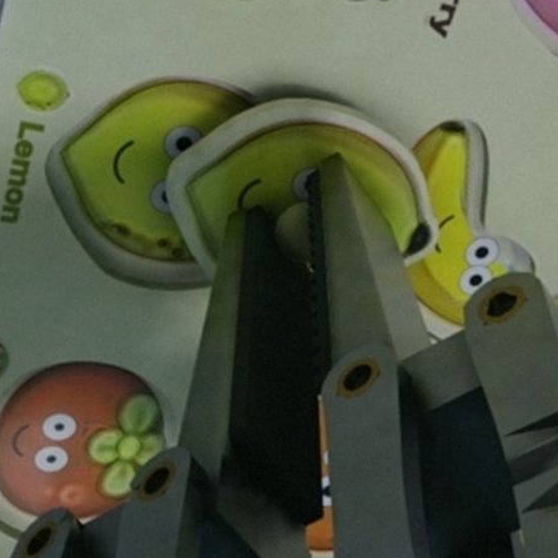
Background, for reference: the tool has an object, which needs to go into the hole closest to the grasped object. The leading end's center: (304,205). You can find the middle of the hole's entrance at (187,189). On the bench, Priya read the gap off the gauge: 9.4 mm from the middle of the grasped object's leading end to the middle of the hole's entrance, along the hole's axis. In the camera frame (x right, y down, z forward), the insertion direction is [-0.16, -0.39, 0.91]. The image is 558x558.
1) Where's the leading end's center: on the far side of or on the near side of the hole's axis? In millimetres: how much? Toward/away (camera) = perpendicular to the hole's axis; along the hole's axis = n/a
far side, 6.0 mm

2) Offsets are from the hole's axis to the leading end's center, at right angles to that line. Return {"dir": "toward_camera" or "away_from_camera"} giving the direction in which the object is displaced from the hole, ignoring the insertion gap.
{"dir": "away_from_camera"}

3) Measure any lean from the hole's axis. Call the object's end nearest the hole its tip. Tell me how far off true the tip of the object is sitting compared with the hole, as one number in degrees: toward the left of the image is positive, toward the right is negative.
-8°

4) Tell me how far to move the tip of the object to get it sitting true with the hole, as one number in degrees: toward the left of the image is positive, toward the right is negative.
8°

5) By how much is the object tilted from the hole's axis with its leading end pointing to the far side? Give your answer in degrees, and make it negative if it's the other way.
-3

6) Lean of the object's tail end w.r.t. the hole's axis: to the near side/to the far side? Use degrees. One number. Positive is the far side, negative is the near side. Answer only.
3

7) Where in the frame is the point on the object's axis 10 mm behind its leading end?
(307,234)

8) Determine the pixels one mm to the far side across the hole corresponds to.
4.2

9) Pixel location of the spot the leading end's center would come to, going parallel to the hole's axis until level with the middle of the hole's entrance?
(295,184)
